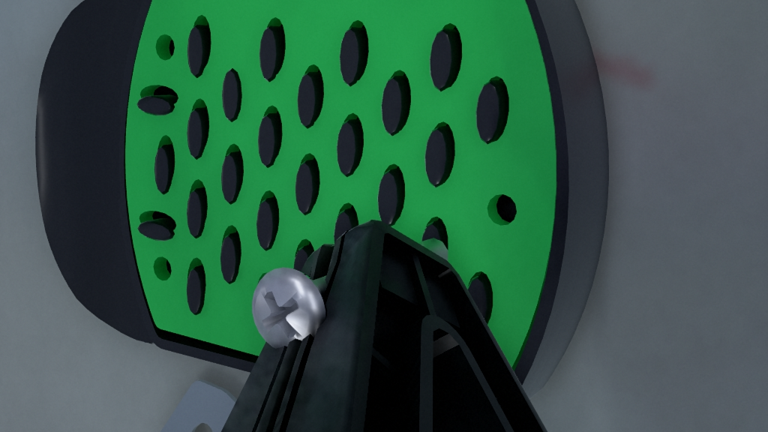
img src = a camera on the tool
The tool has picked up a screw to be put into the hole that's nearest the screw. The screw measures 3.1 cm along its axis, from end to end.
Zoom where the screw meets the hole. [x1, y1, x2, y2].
[250, 132, 550, 432]
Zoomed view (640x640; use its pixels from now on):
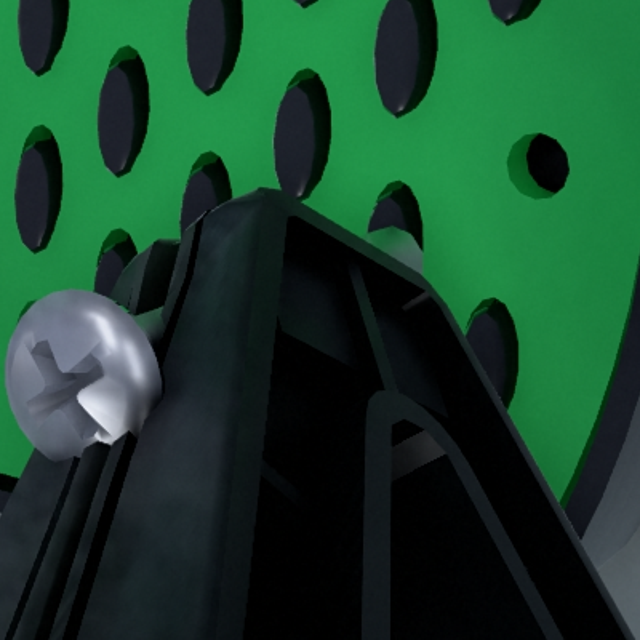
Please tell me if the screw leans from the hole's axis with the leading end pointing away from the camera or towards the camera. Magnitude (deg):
away, 1 degree
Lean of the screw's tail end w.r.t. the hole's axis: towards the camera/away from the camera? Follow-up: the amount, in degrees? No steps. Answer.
towards, 1 degree
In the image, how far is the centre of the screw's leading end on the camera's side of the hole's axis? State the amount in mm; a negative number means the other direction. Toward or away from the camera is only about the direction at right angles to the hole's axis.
-2
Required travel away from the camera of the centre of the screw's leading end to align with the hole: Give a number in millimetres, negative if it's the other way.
-2
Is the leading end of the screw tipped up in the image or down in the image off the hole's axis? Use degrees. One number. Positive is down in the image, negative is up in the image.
-1
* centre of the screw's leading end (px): (392, 260)
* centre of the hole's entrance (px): (538, 166)
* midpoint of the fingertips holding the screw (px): (260, 309)
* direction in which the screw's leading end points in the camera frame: [0.49, -0.14, 0.86]
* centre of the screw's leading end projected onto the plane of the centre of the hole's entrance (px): (530, 211)
